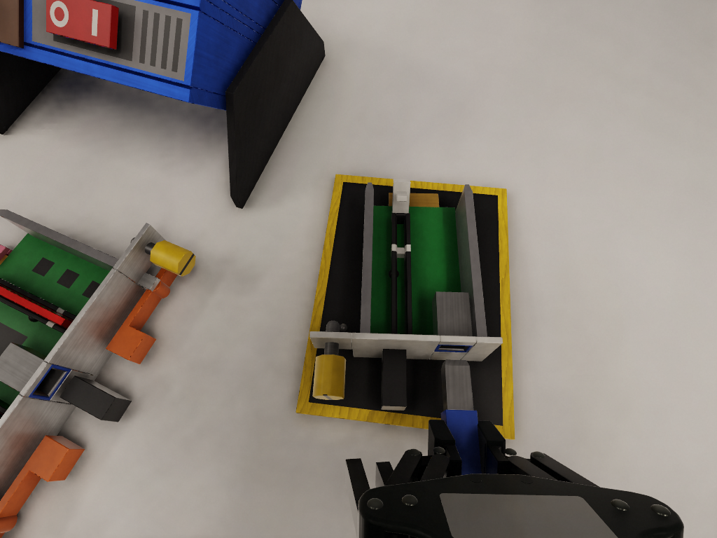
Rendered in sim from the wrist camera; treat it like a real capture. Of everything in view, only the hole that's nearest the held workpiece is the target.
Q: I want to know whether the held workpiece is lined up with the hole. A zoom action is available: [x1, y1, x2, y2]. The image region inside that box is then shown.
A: [350, 310, 520, 480]
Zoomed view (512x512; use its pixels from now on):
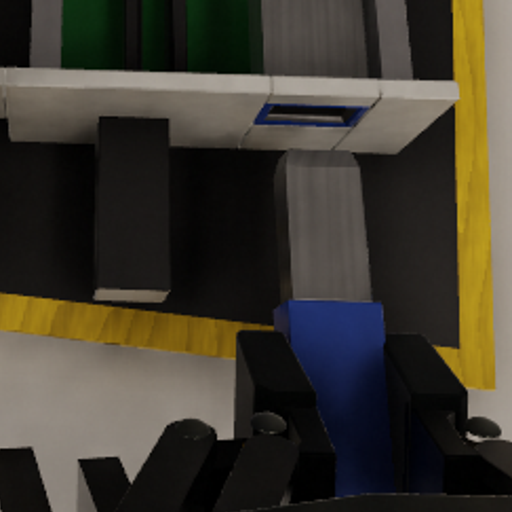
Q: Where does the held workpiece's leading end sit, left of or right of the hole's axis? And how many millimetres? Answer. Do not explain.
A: Right, 0.3 mm
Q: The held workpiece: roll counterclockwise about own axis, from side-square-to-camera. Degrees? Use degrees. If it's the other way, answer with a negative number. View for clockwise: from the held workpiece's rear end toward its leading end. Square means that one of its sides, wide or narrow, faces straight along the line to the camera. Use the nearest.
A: -13
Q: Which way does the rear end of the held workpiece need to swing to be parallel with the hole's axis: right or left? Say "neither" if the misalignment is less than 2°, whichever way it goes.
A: neither
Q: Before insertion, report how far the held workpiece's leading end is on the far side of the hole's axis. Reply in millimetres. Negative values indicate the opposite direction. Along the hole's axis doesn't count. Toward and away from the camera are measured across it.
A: -4.2
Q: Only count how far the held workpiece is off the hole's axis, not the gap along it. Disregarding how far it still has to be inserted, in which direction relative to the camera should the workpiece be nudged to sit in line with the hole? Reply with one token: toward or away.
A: away
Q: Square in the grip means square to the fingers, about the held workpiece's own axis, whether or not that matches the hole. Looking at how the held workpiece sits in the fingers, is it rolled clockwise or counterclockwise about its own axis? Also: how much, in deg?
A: Clockwise, 1°
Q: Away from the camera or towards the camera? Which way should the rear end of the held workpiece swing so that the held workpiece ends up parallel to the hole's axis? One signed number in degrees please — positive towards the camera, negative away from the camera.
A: 0
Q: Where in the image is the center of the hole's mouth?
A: (310, 116)
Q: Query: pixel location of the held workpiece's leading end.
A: (314, 154)
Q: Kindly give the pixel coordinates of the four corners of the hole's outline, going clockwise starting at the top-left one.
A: (274, 106), (358, 109), (344, 125), (264, 122)
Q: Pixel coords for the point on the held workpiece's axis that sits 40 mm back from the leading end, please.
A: (335, 428)
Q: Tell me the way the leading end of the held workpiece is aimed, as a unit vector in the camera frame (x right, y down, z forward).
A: [0.03, -0.90, 0.44]
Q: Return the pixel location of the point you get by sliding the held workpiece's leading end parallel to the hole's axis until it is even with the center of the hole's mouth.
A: (311, 109)
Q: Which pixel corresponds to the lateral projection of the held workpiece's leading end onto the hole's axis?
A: (313, 160)
